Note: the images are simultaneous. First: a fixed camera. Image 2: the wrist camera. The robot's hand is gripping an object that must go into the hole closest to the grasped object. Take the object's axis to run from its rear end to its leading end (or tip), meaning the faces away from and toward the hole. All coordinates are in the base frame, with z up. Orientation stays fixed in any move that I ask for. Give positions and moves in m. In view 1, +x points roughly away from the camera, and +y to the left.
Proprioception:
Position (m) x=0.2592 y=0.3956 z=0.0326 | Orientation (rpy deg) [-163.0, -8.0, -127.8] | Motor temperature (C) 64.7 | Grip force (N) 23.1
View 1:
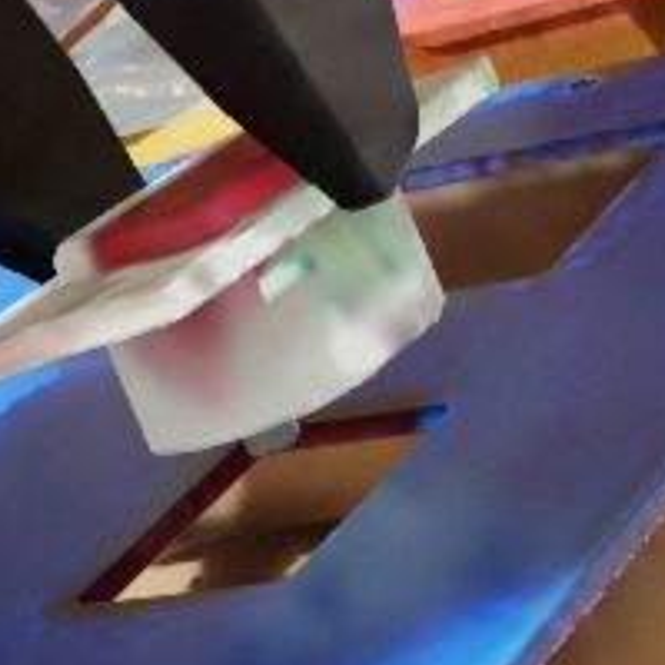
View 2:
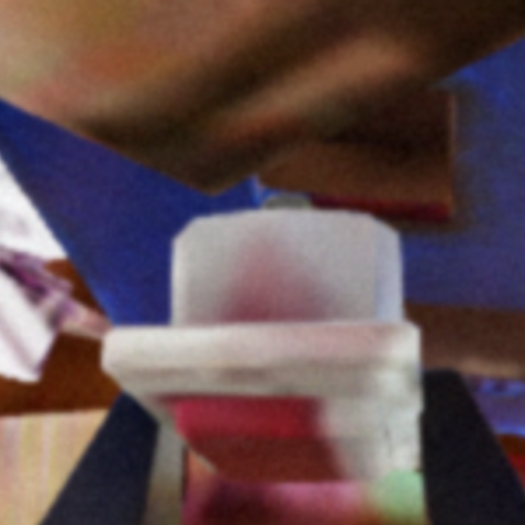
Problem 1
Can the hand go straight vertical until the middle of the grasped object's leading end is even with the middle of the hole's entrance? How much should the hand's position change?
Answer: x=0.0000 y=0.0000 z=-0.0056

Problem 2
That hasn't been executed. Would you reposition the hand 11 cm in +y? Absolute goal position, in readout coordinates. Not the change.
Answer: x=0.2592 y=0.5056 z=0.0326
